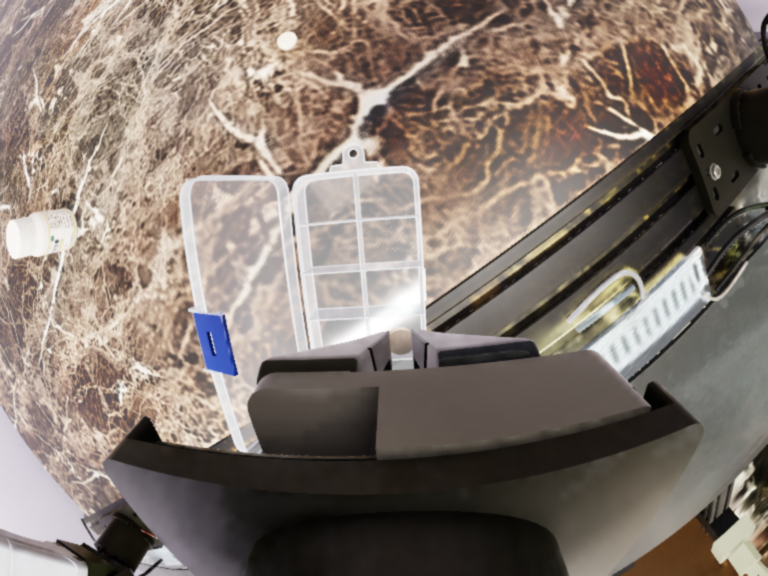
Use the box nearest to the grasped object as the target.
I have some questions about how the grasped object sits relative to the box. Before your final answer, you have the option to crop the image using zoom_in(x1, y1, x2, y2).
zoom_in(320, 220, 460, 360)
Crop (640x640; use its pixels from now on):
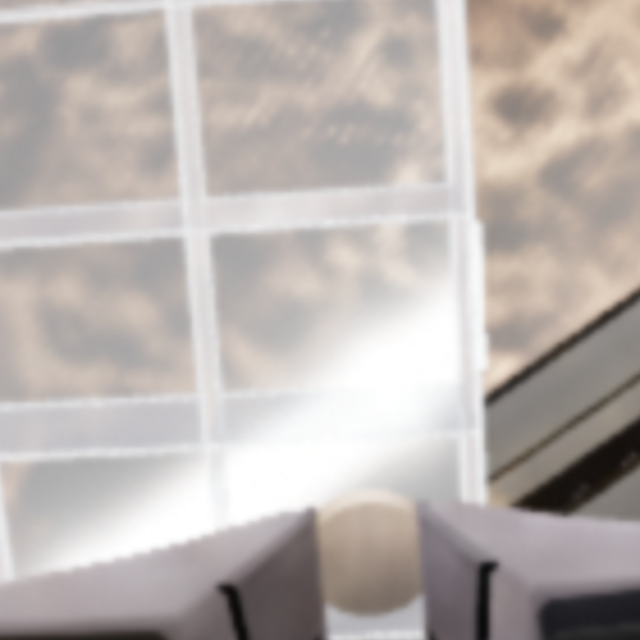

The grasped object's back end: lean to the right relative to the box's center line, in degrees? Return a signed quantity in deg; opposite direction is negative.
2

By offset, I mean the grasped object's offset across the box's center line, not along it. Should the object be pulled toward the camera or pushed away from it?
pulled

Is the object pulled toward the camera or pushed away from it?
pushed

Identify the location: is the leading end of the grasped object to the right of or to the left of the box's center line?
right

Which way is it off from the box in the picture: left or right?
Right
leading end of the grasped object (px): (368, 539)
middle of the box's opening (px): (335, 333)
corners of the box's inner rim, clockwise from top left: (190, 235), (466, 218), (475, 428), (209, 443)
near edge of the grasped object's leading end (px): (368, 482)
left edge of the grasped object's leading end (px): (302, 542)
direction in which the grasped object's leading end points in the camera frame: [-0.01, -0.39, 0.92]
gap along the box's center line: 34 mm
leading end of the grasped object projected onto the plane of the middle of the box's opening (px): (363, 421)
